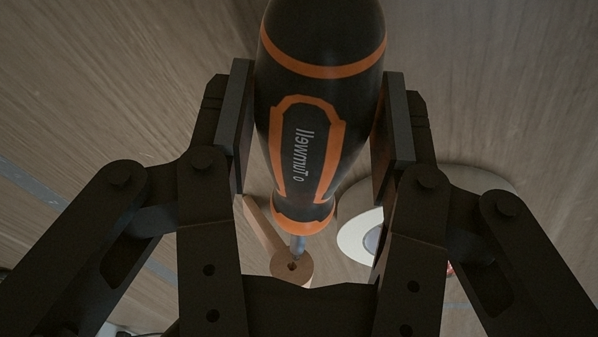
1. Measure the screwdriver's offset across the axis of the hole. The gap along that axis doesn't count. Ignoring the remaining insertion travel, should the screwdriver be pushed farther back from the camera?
No.
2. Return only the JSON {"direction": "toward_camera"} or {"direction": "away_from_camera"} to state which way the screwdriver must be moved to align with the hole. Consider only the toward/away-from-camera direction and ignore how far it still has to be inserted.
{"direction": "toward_camera"}
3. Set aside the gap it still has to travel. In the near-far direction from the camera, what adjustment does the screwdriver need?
Move it nearer the camera.
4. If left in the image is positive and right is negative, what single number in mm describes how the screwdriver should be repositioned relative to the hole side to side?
+1.6 mm
